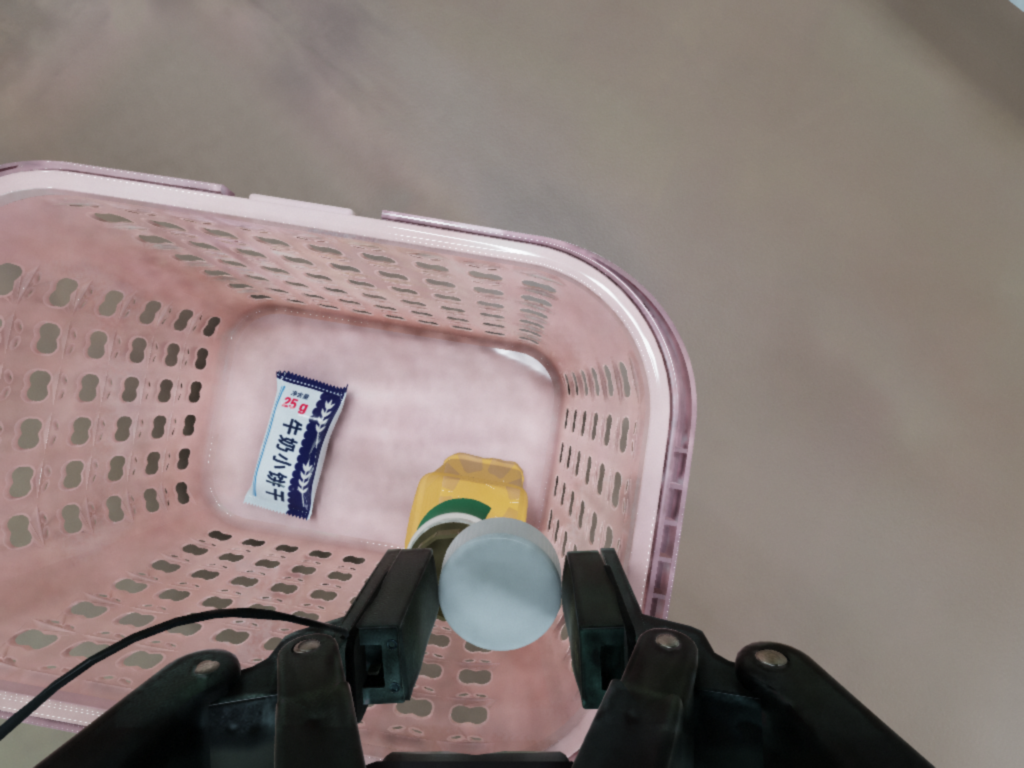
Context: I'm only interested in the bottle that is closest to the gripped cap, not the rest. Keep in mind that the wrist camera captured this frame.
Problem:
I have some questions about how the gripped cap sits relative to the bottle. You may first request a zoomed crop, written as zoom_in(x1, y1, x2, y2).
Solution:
zoom_in(340, 398, 710, 768)
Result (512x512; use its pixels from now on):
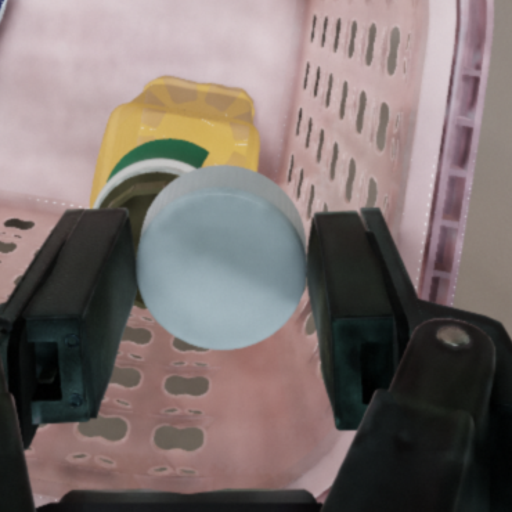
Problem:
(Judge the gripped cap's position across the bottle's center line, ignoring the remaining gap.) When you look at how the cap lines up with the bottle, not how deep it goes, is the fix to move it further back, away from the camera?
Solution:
Yes
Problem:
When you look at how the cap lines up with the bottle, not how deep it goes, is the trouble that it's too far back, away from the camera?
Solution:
No
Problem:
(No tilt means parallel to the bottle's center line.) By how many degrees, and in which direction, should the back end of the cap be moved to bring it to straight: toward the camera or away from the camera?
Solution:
8°, toward the camera
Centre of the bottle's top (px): x=153, y=248
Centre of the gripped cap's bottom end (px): x=223, y=243
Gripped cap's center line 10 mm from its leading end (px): x=221, y=265
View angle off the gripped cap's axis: 28°
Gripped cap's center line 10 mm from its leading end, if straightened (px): x=221, y=259
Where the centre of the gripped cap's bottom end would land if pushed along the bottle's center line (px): x=226, y=209
